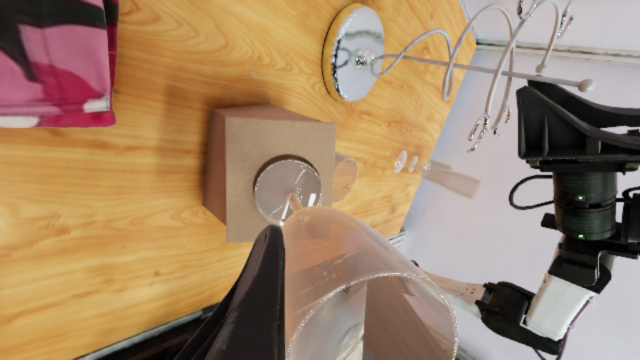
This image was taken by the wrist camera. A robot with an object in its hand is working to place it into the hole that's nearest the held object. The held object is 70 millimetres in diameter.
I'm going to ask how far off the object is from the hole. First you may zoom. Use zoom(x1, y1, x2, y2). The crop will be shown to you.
zoom(90, 10, 440, 360)
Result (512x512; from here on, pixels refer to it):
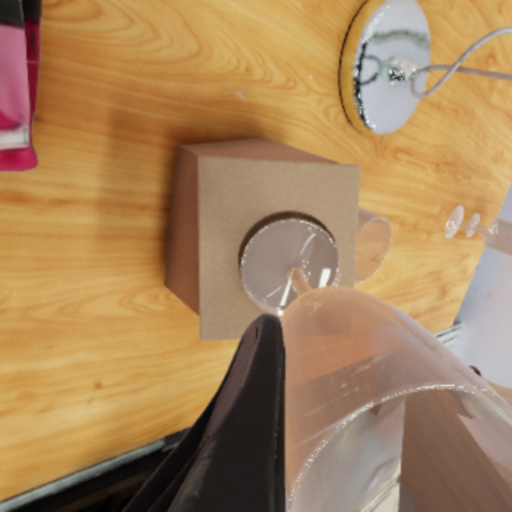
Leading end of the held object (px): x=292, y=268
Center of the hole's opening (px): x=289, y=261
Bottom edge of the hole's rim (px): x=290, y=309
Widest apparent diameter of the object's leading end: 101 px
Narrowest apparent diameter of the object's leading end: 96 px
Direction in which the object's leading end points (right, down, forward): [-0.22, -0.17, 0.96]
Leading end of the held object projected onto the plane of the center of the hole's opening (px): x=291, y=267
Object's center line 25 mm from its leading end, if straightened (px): x=296, y=277
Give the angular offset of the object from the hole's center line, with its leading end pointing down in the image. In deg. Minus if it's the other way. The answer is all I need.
1
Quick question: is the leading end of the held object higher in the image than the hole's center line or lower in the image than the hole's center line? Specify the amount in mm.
4.3 mm lower
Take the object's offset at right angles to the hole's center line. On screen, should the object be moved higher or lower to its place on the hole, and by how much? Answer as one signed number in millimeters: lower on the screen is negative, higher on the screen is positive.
+4.3 mm
